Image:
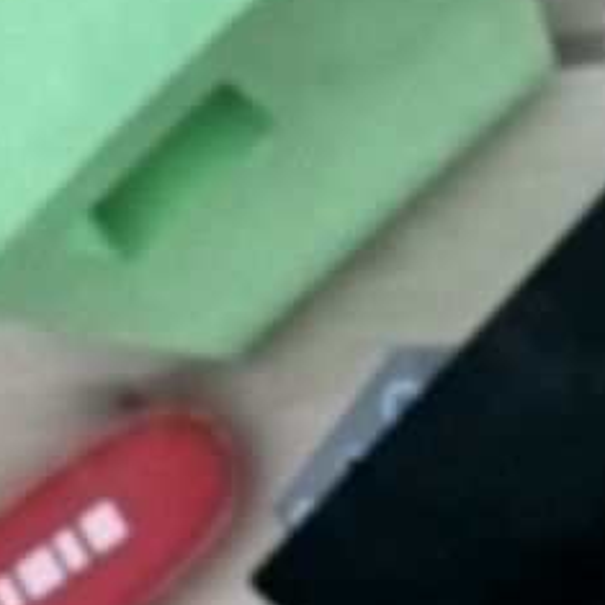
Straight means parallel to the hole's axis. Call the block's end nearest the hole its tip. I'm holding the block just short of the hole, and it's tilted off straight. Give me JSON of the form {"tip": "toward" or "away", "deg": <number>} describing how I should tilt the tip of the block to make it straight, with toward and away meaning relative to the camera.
{"tip": "toward", "deg": 12}
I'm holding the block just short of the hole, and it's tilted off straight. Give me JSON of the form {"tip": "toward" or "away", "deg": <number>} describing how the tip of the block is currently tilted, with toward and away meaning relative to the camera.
{"tip": "away", "deg": 12}
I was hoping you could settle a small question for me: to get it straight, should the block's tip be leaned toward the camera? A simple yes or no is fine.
Yes
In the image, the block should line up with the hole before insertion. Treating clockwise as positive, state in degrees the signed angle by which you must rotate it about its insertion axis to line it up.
+20°
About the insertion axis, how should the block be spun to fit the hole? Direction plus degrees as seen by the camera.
CW 20°
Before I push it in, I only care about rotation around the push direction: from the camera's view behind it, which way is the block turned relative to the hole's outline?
Counterclockwise
